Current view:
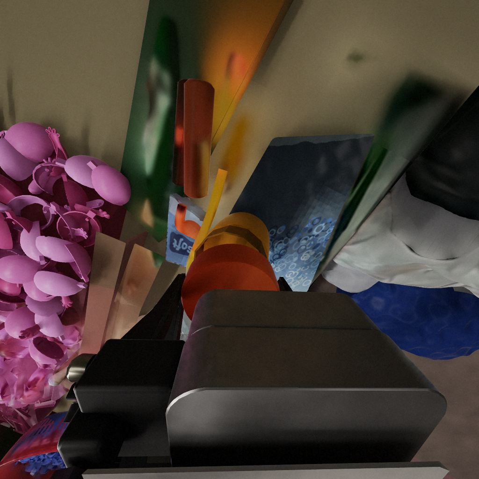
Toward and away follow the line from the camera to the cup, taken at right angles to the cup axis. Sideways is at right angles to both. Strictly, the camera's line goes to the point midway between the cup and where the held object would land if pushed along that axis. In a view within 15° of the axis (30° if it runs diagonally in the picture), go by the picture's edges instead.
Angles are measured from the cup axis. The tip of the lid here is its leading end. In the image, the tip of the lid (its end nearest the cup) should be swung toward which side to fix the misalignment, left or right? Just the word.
right
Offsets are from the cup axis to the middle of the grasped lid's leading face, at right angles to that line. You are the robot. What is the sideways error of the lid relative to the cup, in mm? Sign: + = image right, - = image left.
+6.9 mm
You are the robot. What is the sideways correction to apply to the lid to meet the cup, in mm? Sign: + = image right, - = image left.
-6.9 mm
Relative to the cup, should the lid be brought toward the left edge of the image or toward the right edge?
It should be brought toward the left edge.
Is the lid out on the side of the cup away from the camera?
Yes
